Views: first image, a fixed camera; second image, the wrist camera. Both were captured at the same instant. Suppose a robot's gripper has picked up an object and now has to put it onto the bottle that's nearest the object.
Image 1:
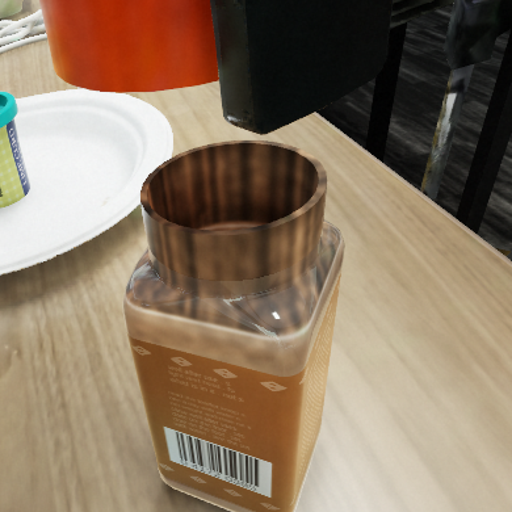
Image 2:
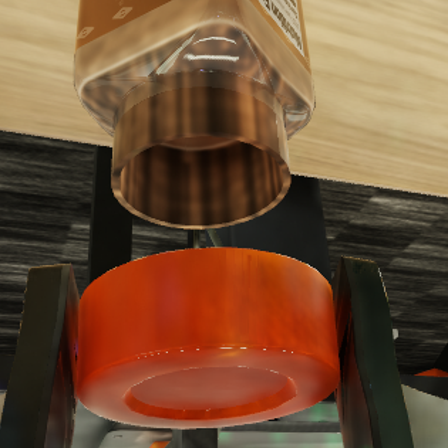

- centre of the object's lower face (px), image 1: (184, 37)
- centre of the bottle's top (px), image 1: (229, 182)
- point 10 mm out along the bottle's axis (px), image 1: (227, 136)
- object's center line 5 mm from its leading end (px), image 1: (181, 4)
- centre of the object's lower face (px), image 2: (207, 305)
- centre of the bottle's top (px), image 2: (202, 185)
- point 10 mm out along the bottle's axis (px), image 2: (203, 227)
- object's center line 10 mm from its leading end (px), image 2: (209, 359)
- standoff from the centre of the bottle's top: 30.4 mm
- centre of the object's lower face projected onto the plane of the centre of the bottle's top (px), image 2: (203, 164)
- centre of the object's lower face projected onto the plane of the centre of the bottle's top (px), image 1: (196, 196)
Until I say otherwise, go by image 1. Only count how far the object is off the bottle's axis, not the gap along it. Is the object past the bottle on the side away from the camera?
No
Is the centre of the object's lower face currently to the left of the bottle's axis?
yes
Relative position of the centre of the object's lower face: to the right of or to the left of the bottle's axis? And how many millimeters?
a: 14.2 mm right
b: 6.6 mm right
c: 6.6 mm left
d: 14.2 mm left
c
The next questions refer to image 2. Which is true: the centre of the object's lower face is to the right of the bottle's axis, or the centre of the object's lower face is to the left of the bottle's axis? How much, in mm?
0.3 mm right
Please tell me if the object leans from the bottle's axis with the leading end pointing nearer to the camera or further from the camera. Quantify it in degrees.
0 degrees
